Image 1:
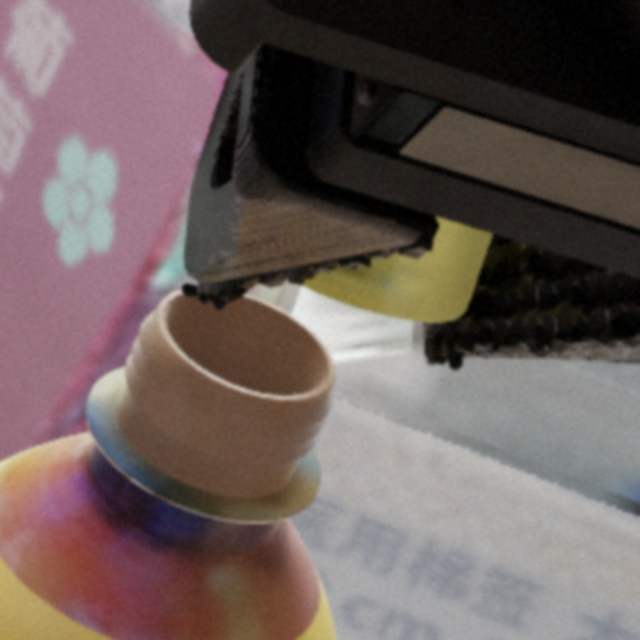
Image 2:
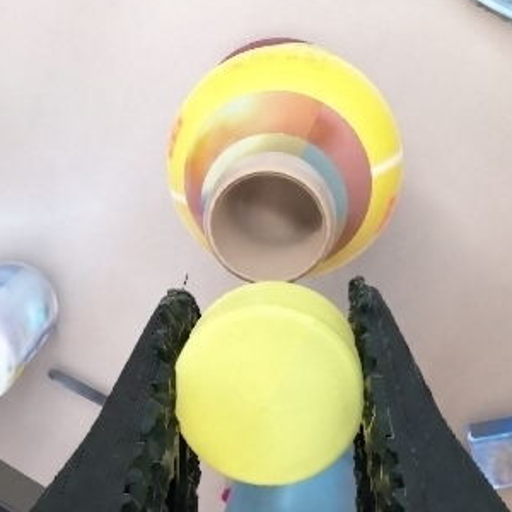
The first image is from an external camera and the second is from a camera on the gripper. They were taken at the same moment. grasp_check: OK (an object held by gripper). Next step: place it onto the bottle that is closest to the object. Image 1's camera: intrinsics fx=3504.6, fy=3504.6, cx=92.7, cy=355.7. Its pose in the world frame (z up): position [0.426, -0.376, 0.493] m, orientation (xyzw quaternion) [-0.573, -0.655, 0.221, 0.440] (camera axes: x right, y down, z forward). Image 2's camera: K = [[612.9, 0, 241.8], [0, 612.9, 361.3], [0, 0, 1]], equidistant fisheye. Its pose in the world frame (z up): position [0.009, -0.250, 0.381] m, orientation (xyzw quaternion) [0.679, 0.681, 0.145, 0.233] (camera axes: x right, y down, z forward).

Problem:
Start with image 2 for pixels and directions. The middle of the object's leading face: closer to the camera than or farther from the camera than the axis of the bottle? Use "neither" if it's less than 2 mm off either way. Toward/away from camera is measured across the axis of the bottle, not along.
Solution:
Farther
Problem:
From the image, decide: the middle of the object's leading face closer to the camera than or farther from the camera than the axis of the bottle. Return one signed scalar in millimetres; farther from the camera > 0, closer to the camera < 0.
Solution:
16.2
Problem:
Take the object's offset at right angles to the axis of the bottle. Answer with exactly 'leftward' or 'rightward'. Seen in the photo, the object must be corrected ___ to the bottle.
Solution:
leftward
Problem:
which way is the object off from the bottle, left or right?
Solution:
right
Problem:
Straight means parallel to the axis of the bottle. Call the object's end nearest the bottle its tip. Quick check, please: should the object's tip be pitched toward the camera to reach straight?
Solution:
Yes
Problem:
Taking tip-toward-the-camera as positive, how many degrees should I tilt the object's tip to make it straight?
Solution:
12 degrees
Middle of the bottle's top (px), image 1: [246, 343]
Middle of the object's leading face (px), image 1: [347, 268]
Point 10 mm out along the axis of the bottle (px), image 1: [273, 281]
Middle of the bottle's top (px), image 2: [267, 228]
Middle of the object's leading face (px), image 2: [273, 366]
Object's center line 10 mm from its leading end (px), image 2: [269, 387]
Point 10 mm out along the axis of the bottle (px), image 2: [263, 246]
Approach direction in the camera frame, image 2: [0.12, -0.51, 0.85]
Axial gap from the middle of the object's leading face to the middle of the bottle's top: 24.3 mm
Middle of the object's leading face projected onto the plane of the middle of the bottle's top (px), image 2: [282, 306]
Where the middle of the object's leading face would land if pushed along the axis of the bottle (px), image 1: [278, 423]
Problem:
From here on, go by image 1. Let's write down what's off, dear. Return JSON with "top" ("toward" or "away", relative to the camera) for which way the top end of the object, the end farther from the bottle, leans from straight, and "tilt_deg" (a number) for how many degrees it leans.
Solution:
{"top": "away", "tilt_deg": 12}
